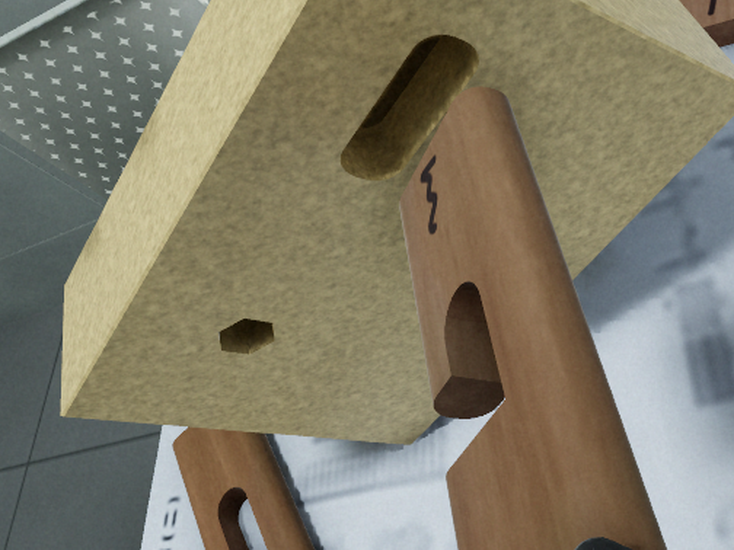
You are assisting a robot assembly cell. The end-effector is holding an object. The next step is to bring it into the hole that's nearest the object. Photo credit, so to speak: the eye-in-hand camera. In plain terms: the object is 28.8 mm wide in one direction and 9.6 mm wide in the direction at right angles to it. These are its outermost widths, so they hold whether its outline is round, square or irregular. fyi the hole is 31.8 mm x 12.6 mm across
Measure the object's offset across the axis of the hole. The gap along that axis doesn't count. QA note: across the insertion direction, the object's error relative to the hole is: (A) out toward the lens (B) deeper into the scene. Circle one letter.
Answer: B
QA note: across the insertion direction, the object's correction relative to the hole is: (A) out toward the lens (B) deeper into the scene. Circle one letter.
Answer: A
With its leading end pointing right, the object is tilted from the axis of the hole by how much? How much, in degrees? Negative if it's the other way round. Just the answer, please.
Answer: +6.1
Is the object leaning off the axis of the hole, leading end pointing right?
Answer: yes
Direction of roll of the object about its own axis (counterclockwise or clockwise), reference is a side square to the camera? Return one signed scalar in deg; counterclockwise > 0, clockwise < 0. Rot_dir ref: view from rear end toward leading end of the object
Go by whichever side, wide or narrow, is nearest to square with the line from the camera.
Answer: -35.7
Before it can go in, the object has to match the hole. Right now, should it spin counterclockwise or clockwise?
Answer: clockwise
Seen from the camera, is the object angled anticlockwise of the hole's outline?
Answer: Yes
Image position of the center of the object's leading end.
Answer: (452, 158)
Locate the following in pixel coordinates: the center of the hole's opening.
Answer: (407, 112)
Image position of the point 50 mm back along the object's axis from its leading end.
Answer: (520, 430)
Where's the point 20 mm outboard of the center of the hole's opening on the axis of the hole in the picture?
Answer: (440, 194)
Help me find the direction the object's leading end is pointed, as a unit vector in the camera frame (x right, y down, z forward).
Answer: [-0.14, -0.68, 0.72]
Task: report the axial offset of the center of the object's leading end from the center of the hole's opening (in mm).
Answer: 11.4 mm
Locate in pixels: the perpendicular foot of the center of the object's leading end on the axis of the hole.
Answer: (425, 157)
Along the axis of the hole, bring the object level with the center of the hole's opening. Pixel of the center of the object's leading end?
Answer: (433, 113)
